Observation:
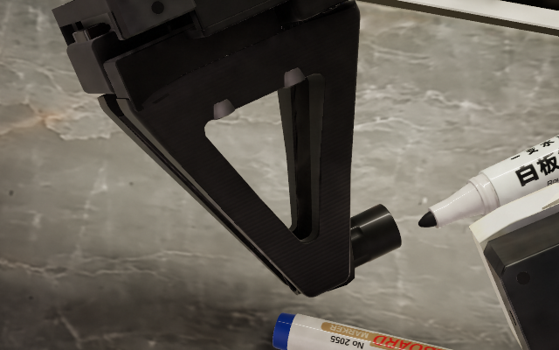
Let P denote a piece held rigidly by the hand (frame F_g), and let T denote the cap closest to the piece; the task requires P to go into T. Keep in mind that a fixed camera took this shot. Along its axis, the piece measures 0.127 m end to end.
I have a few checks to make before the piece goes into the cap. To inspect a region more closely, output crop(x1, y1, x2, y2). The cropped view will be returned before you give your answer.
crop(330, 160, 490, 320)
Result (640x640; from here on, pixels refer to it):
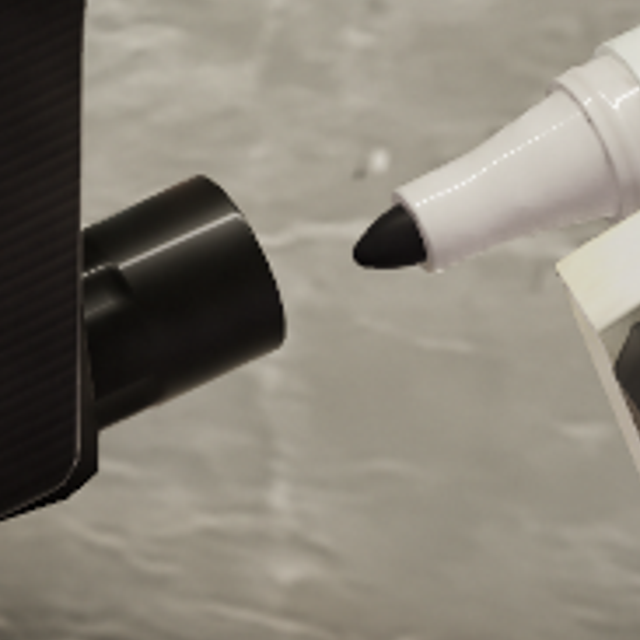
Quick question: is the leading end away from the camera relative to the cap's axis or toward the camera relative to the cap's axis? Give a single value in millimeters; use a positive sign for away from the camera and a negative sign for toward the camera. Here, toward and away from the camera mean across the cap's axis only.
1.1
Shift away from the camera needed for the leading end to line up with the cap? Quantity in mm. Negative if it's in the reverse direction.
-1.1
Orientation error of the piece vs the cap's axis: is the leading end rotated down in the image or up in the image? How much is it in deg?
up, 1°
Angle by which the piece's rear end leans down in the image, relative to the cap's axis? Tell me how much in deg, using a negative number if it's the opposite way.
1
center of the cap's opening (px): (238, 261)
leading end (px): (353, 259)
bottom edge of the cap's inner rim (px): (275, 337)
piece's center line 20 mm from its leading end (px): (592, 149)
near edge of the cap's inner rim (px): (260, 250)
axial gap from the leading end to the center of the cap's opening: 8.4 mm
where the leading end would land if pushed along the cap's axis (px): (255, 307)
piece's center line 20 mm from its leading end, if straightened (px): (584, 148)
